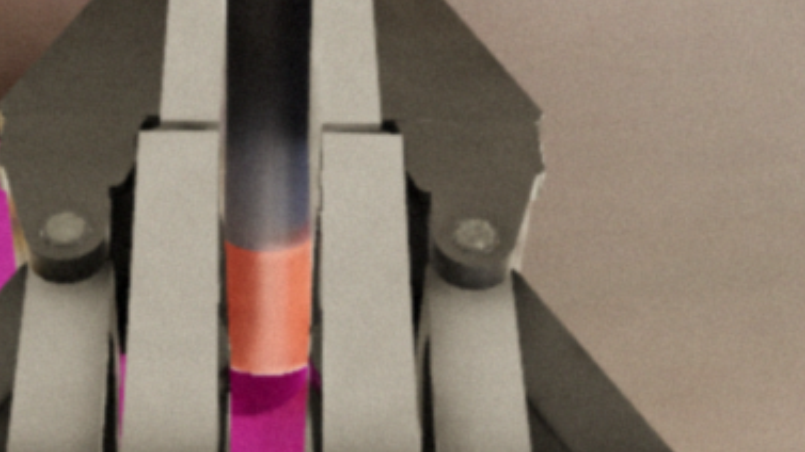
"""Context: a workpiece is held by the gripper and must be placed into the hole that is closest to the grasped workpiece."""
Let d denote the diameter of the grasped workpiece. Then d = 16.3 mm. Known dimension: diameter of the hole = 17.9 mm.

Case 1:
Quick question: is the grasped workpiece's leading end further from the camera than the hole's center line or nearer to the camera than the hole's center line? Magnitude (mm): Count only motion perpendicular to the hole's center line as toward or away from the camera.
further, 0.5 mm
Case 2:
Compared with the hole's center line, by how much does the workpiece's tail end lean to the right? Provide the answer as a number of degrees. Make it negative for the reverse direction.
-1
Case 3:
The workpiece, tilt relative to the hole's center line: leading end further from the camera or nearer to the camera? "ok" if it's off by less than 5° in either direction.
nearer
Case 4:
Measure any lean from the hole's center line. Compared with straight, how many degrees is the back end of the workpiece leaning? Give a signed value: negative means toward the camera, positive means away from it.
+13°
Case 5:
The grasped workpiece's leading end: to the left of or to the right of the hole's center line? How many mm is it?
right, 3.3 mm
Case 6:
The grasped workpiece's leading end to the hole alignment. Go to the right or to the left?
left
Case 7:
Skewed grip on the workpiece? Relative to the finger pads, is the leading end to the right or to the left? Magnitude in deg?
0°
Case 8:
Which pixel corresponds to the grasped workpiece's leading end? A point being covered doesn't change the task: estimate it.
(265, 343)
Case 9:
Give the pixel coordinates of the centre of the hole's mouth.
(240, 366)
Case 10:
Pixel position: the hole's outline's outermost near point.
(239, 416)
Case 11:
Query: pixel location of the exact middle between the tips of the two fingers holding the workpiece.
(268, 9)
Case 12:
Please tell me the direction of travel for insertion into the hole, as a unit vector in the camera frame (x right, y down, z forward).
[-0.01, 0.78, 0.63]
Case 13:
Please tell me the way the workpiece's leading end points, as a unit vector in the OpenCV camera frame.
[-0.01, 0.90, 0.43]
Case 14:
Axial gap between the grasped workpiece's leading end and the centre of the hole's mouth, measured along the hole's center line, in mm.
3.9 mm
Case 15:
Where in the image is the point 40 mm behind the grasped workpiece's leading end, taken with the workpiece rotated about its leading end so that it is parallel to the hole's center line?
(271, 106)
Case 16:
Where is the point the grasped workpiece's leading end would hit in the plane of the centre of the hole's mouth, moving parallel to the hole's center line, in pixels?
(265, 364)
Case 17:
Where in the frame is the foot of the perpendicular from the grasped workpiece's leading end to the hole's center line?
(240, 345)
